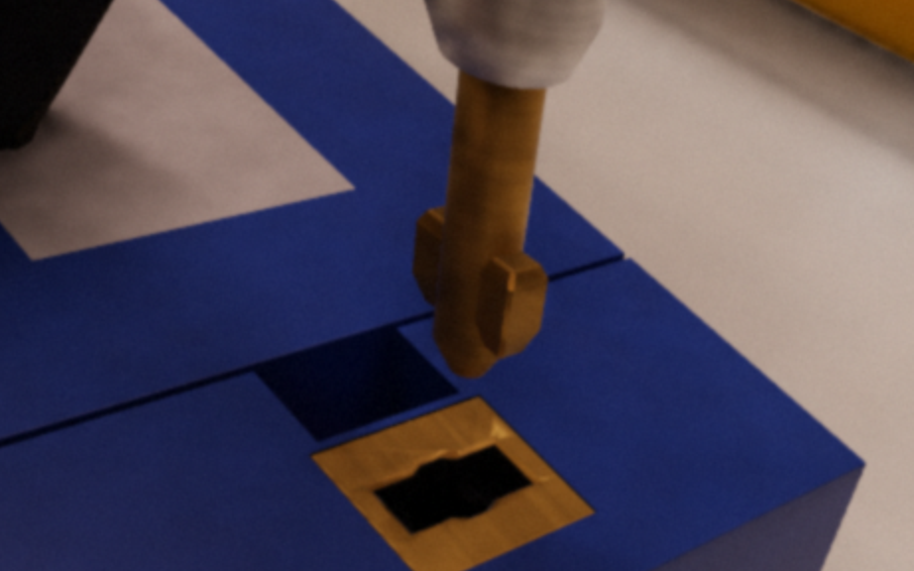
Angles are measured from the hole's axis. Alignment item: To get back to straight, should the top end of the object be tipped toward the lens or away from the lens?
The top end should be tipped 5° toward the lens.

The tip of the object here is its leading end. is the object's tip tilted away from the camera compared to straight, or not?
no

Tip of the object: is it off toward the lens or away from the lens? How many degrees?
Toward the lens, 5°
